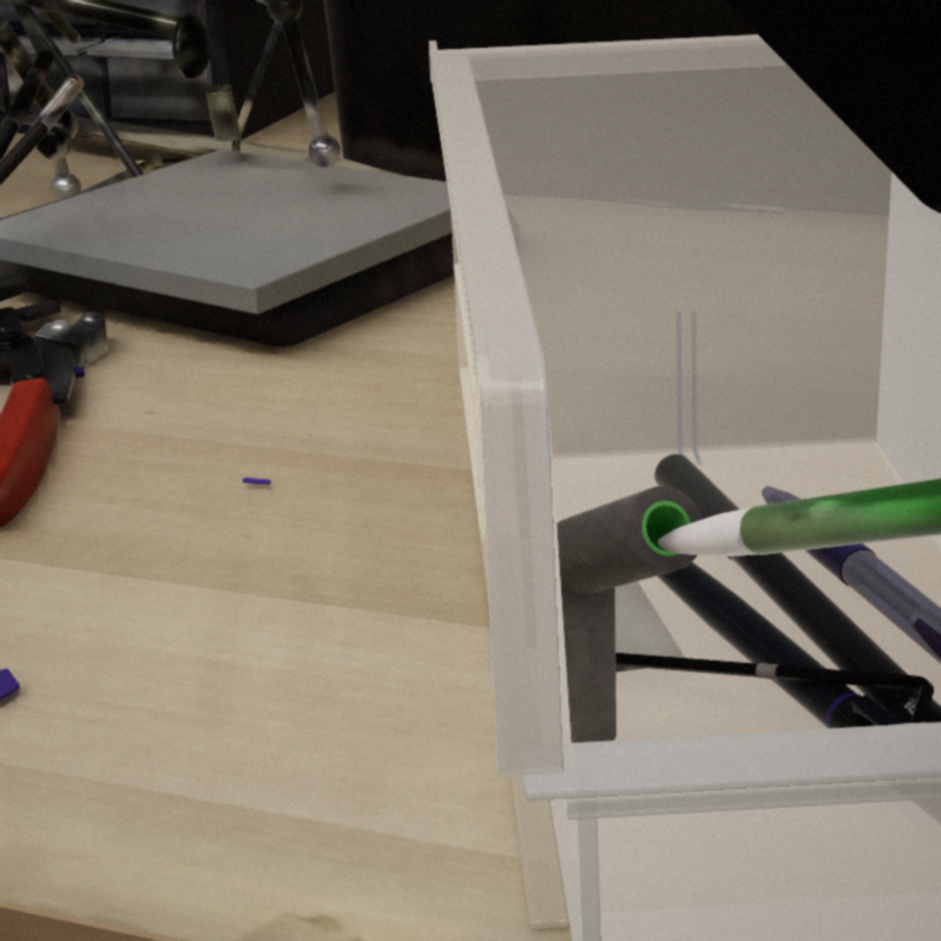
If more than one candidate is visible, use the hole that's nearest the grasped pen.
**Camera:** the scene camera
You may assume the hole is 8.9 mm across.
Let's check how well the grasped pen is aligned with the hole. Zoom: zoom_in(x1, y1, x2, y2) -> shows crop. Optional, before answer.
zoom_in(540, 450, 750, 660)
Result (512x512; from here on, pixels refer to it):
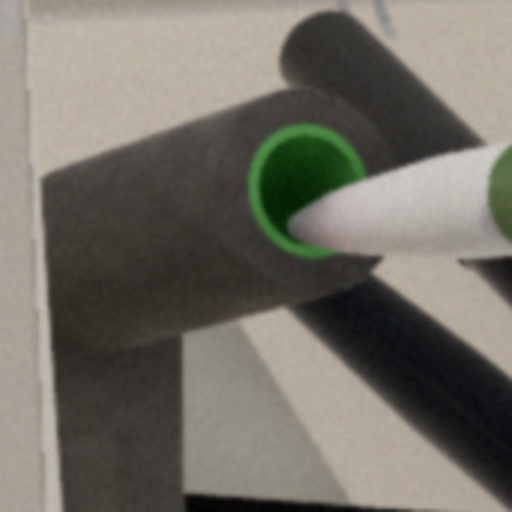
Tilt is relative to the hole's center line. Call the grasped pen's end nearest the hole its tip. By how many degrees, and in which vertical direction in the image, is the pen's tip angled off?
5.1° up
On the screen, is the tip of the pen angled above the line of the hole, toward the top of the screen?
Yes
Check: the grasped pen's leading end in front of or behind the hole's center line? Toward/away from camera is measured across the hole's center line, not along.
In front
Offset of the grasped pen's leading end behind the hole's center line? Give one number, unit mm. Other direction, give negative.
-3.8
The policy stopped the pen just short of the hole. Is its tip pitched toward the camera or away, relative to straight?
Its tip is pitched toward the camera.
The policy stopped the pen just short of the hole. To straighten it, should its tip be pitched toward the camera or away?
Its tip should be pitched away from the camera.
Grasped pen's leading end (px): (291, 228)
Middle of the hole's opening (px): (309, 190)
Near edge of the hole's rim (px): (261, 205)
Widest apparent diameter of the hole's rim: 113 px
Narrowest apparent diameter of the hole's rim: 98 px
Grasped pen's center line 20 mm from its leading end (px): (440, 208)
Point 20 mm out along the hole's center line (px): (434, 152)
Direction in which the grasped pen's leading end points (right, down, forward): [-0.47, 0.11, 0.88]
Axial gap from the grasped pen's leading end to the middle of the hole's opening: 2.3 mm
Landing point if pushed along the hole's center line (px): (277, 232)
